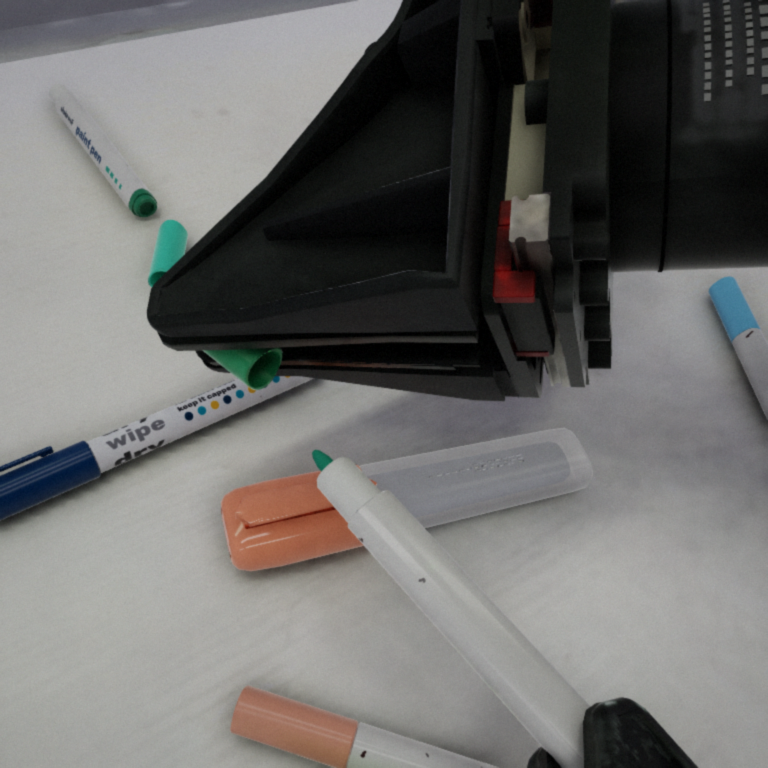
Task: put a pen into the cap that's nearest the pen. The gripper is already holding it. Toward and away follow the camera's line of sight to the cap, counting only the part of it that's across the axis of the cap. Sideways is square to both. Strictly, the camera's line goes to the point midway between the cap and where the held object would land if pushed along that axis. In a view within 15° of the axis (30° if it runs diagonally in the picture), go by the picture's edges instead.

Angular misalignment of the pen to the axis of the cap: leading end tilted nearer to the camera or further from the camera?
nearer
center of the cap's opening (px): (264, 369)
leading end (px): (313, 450)
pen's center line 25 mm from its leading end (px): (388, 533)
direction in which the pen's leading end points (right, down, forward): [-0.66, -0.66, 0.35]
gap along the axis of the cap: 22.9 mm
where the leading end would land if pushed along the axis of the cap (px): (244, 395)
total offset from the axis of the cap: 7.6 mm
